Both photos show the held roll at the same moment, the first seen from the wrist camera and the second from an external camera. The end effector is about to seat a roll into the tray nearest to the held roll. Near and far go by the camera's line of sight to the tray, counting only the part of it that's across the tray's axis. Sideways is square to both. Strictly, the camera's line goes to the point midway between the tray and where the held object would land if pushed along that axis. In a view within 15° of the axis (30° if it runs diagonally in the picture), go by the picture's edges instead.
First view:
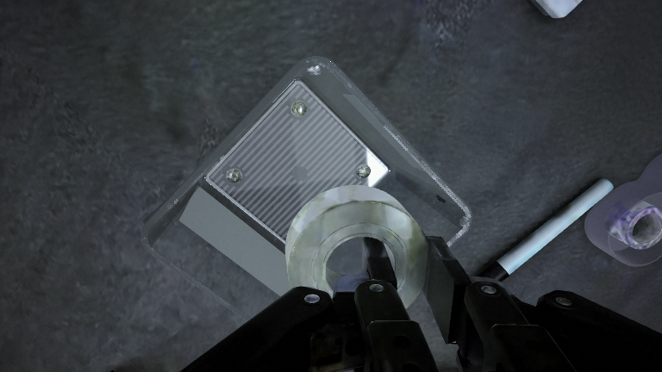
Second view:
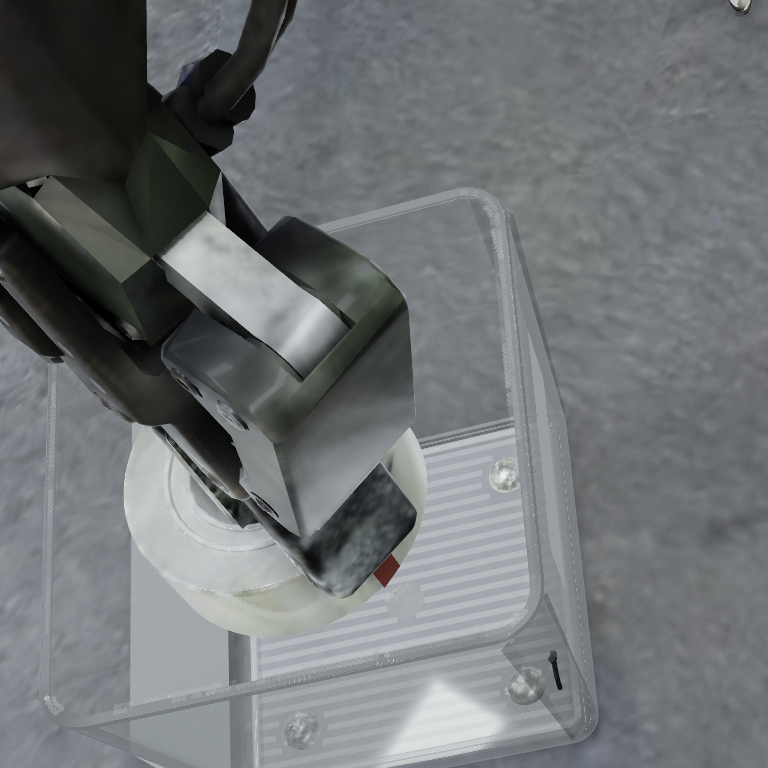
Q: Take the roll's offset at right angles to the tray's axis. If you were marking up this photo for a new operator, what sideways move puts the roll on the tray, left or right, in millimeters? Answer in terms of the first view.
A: Left, 11.2 mm

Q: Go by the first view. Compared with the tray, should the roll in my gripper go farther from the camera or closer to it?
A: It should go closer to the camera.

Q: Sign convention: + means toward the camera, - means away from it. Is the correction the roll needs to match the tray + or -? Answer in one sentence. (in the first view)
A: The correction is +.
